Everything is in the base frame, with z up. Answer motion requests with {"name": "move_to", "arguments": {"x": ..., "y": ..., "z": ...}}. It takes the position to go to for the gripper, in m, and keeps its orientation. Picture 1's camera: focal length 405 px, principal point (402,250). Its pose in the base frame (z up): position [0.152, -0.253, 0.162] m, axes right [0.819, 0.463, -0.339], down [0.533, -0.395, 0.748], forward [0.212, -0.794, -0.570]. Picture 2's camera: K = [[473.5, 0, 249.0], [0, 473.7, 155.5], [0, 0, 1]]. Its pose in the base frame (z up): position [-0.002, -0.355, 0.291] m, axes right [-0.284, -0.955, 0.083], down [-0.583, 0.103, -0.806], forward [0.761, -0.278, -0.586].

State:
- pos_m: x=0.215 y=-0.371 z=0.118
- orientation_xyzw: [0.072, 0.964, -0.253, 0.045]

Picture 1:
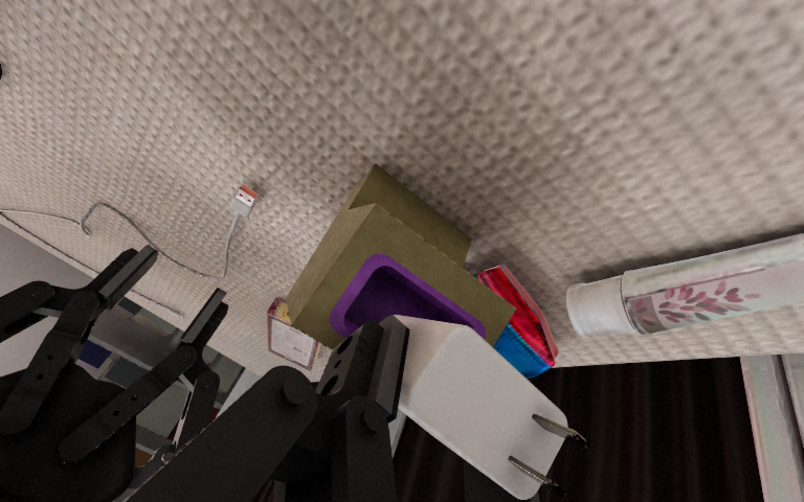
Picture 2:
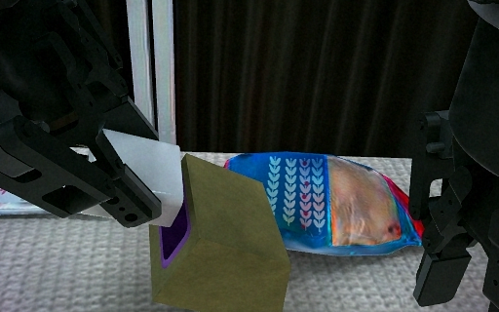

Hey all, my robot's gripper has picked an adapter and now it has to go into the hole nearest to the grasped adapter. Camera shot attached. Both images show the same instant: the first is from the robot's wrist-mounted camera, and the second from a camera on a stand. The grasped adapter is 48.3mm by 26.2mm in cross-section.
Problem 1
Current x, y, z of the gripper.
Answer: x=0.215 y=-0.371 z=0.118
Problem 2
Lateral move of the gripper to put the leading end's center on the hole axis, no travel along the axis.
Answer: {"name": "move_to", "arguments": {"x": 0.205, "y": -0.363, "z": 0.105}}
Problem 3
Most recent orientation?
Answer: [0.072, 0.964, -0.253, 0.045]
